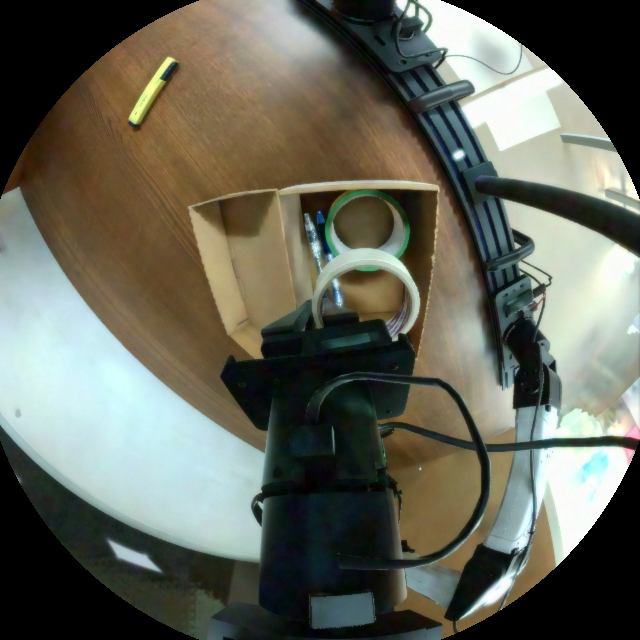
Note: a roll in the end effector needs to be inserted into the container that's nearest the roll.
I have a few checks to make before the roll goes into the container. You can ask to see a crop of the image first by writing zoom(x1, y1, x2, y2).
zoom(230, 160, 510, 440)
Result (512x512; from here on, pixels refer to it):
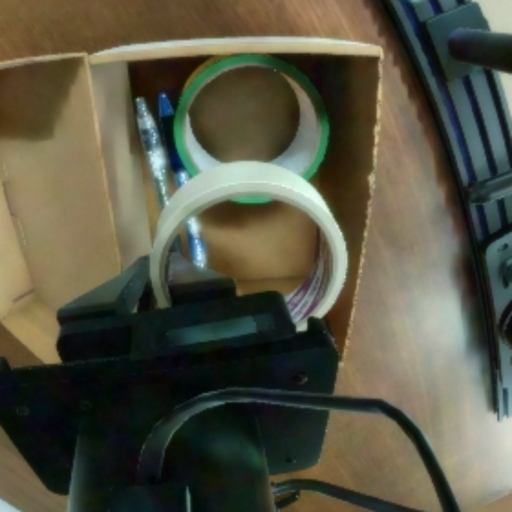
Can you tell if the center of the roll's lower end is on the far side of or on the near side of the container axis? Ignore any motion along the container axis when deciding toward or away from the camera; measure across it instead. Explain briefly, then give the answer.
Leading end at (245, 247), container at (243, 235)
Gap along the axis ≈ 8.9 mm
Pushed straight in, it lands at (244, 238)
Its miss has a component of 3.4 px to the far side
Scale that way ≈ 1.73 px/mm
Offset = 3.4 / 1.73 = 2.0 mm
Answer: far side
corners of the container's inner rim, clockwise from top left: (88, 65), (378, 55), (341, 359), (140, 366)
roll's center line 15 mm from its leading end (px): (248, 263)
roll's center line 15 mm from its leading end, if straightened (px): (248, 263)
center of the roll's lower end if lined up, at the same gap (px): (244, 244)
